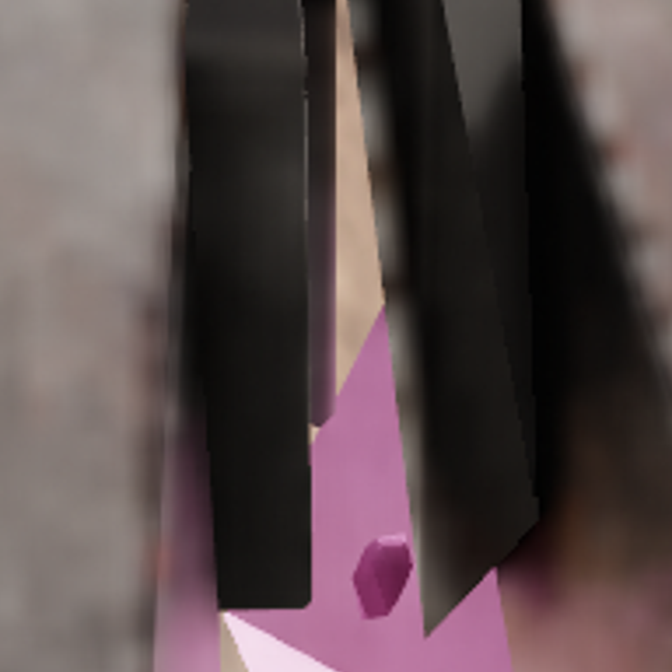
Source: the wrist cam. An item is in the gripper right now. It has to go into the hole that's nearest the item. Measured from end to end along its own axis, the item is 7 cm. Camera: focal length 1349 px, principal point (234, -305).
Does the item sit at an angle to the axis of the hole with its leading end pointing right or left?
Left
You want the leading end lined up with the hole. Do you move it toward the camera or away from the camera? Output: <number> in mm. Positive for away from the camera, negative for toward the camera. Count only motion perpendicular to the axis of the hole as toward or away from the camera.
-1
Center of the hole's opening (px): (381, 574)
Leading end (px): (325, 416)
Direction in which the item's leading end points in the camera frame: [0.06, 0.88, 0.47]
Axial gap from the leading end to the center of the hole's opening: 18 mm
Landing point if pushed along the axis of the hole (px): (375, 566)
